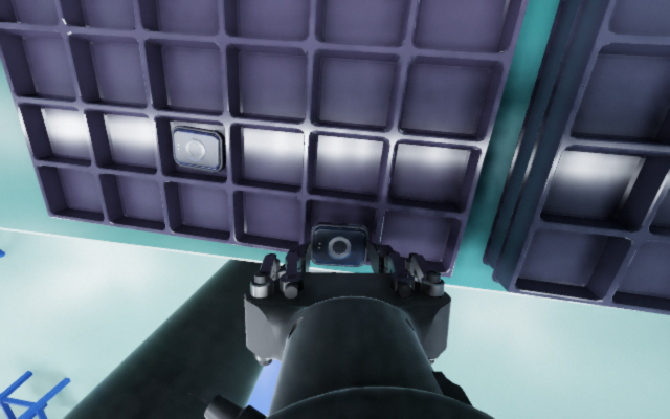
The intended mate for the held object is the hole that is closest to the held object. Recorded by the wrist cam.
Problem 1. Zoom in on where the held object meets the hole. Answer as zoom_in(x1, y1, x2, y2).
zoom_in(280, 160, 430, 310)
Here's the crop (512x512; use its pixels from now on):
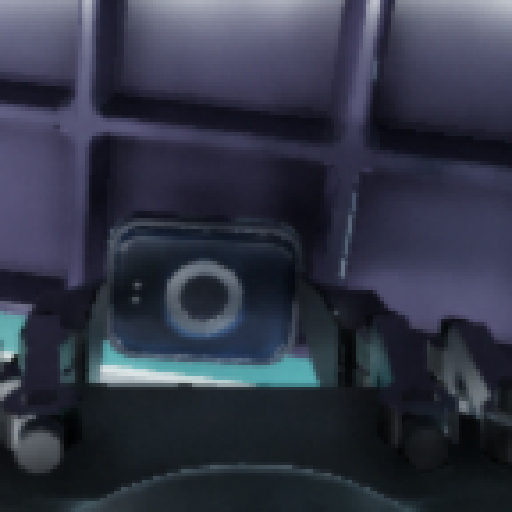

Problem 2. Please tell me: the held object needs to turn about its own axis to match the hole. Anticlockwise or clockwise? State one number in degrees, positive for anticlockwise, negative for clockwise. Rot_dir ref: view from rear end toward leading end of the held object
-1.1

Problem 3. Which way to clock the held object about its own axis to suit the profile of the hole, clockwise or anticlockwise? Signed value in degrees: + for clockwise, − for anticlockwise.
+1.1

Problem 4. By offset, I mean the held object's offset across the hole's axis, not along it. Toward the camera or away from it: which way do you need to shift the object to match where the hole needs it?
Toward

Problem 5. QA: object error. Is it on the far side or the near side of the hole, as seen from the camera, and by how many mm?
Far side, 6.9 mm

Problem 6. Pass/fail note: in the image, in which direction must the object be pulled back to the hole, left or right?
Left

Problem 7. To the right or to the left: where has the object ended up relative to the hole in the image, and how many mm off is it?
To the right, 2.8 mm

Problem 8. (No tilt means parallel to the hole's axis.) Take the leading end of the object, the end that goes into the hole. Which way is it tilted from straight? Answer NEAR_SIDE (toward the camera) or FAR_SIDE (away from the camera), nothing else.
FAR_SIDE

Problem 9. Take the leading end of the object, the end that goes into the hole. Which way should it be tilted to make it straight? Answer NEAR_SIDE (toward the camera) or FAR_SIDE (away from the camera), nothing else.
NEAR_SIDE
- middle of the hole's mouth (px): (203, 243)
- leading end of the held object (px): (202, 283)
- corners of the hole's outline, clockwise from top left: (89, 130), (341, 163), (312, 351), (79, 315)
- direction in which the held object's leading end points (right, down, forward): [-0.02, -0.22, 0.98]
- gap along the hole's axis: 9.7 mm
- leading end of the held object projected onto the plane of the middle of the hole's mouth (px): (206, 268)
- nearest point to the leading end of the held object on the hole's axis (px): (199, 258)
